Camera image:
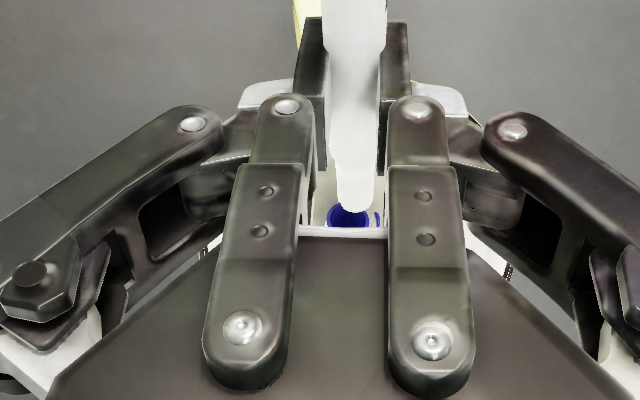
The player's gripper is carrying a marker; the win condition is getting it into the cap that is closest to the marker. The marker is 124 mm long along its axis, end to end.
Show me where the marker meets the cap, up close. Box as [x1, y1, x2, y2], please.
[250, 90, 430, 270]
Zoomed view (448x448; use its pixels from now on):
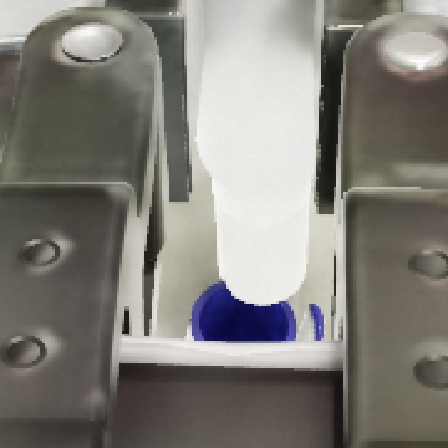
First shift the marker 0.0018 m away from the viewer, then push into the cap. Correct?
No. Tilt the marker's back end 8° to the right and 3° away from the viewer, pivoting on its leading end. Then make that move, and push it straight in.
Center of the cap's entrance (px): (243, 323)
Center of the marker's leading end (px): (262, 266)
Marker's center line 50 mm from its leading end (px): (260, 36)
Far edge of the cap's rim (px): (253, 286)
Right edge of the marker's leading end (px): (305, 274)
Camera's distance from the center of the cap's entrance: 23.8 cm
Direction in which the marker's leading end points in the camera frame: [0.05, 0.50, 0.87]
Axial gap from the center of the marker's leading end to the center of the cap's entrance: 0.0197 m
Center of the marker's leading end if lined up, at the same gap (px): (261, 254)
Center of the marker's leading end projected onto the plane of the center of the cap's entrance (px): (244, 335)
